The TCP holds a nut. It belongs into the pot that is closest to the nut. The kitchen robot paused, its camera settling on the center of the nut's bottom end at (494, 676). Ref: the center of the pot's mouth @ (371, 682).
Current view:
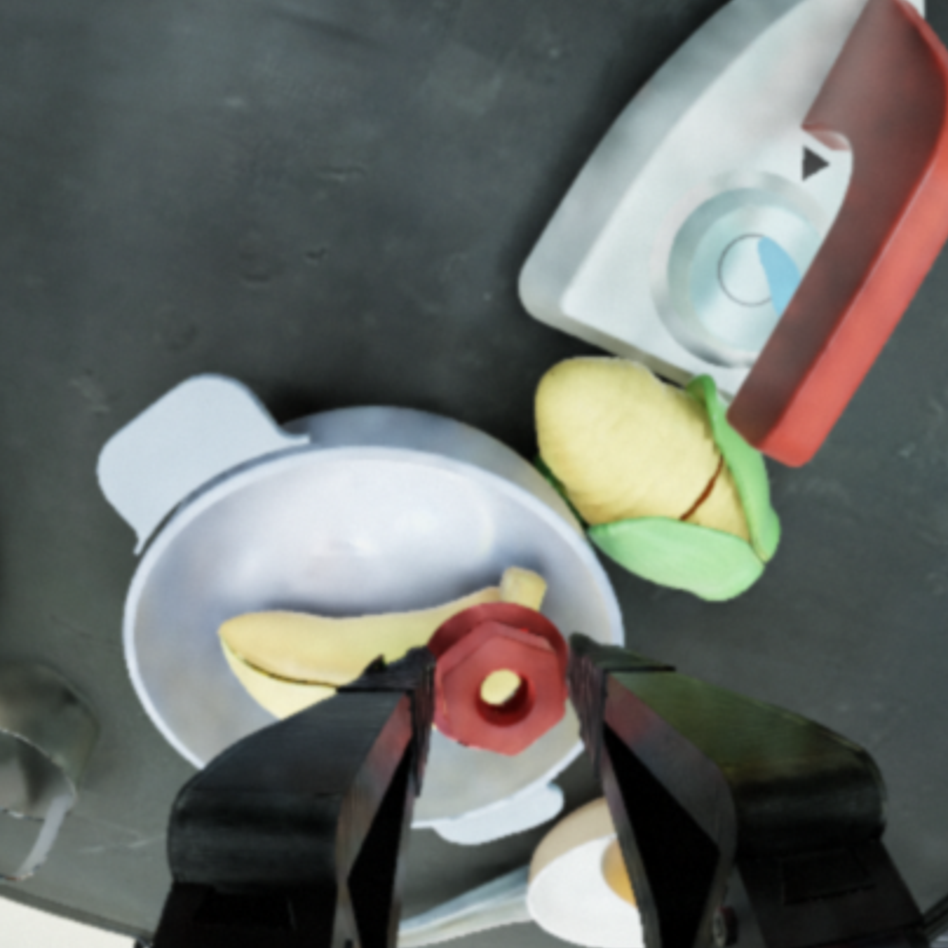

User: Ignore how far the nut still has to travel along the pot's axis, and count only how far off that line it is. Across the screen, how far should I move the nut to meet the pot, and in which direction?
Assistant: 28 mm to the left

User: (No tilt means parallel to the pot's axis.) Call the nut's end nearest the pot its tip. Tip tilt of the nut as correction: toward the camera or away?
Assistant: As correction, the tip should be tilted 23° toward the camera.

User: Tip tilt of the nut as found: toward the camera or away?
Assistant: As found, the tip is tilted 23° away from the camera.

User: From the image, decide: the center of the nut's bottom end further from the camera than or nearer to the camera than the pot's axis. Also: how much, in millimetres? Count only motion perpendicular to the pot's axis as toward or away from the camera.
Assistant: 8 mm nearer

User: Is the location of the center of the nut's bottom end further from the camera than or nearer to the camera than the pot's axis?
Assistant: Nearer

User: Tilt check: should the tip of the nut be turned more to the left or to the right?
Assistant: right

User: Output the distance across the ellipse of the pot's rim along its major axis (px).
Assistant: 477

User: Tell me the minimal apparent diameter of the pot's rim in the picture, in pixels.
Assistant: 361

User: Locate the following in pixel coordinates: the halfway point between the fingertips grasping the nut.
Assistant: (500, 657)

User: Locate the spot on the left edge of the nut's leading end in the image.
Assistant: (416, 679)

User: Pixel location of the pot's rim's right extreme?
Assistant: (612, 676)

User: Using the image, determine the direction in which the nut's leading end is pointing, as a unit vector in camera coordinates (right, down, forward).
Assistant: [-0.17, -0.24, 0.96]

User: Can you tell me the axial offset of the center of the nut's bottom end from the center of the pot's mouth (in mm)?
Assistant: 7

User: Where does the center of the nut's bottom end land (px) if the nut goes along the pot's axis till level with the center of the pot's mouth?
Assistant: (492, 655)

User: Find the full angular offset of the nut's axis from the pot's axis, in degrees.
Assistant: 24
